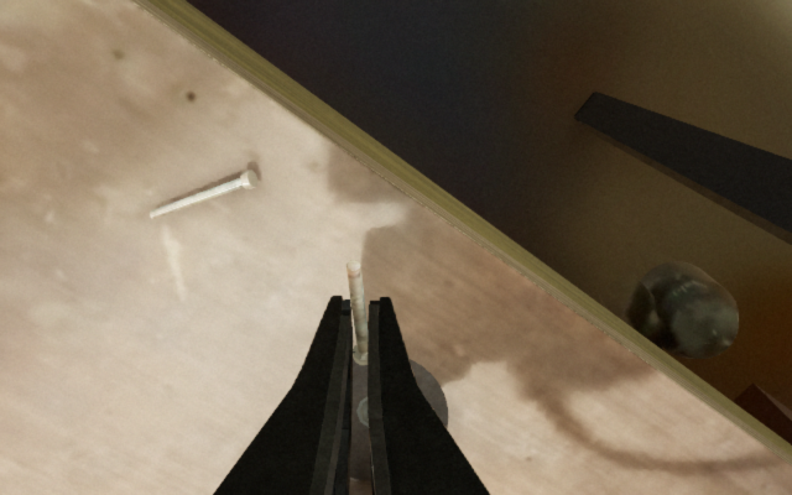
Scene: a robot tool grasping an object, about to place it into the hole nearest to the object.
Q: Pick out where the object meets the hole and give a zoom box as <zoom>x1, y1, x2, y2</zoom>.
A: <zoom>270, 260, 460, 450</zoom>
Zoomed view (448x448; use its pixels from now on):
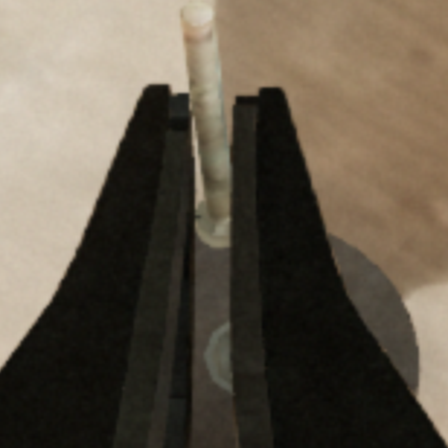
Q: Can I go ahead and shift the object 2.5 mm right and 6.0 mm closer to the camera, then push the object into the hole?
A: Not yet. Swing the object's tail end 2.1 degrees farther from the camera, pivoting on its leading end. Then make that move, and push it straight in.
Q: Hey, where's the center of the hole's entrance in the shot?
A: (251, 355)
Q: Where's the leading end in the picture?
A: (222, 226)
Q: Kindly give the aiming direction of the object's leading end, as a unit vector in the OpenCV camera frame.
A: [0.03, 0.67, 0.74]
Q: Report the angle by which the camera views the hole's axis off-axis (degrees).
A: 29.0 degrees
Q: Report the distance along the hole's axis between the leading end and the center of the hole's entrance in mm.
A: 21.0 mm
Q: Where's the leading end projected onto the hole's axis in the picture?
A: (246, 267)
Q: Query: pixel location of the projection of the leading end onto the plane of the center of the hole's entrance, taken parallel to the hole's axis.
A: (229, 316)
